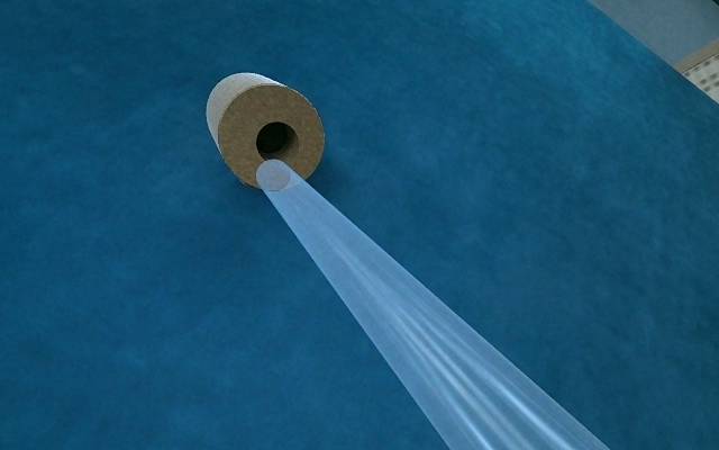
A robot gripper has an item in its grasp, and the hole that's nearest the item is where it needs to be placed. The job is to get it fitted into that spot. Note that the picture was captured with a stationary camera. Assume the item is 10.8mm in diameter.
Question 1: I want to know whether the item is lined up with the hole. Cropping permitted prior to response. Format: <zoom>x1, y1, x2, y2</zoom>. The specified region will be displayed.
<zoom>220, 110, 380, 270</zoom>
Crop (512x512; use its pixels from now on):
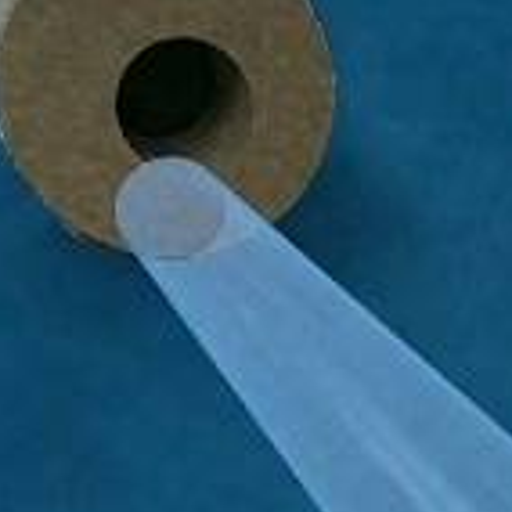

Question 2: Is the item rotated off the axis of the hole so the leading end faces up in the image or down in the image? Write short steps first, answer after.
Leading end at x=173, y=211
30 mm back along its center line: x=301, y=351
If it were straight, that would be at x=301, y=376
The difference has a component of 22.4 px up in the image
At about 10.38 px/mm, that's 22.4 / 10.38 = 2.2 mm
Its tail end leans asin(2.2 / 30) = 4° that way, so its leading end points down in the image
So: Down

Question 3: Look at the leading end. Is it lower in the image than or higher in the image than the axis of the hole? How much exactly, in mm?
Lower, 6.1 mm
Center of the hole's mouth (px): x=188, y=109
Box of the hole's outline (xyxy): [116, 37, 252, 174]
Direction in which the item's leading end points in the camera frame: [-0.57, -0.49, 0.66]
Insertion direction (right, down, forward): [-0.56, -0.55, 0.62]
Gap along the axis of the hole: 9.0 mm
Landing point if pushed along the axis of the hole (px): x=146, y=177
